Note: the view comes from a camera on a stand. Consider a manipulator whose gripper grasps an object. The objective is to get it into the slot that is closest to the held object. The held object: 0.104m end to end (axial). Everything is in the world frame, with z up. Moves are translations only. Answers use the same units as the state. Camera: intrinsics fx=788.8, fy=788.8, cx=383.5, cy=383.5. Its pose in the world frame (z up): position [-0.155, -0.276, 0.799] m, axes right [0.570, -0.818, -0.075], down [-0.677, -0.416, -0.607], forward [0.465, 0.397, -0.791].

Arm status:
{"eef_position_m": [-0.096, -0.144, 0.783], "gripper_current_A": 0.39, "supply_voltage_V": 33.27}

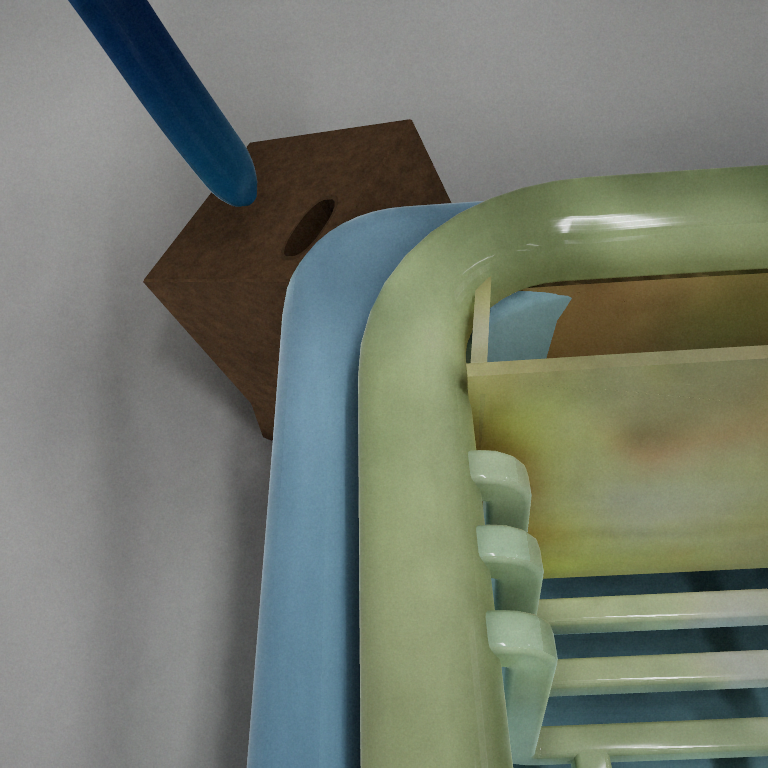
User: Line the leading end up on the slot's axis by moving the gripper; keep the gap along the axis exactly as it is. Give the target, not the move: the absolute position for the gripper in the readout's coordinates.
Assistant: [-0.091, -0.147, 0.785]
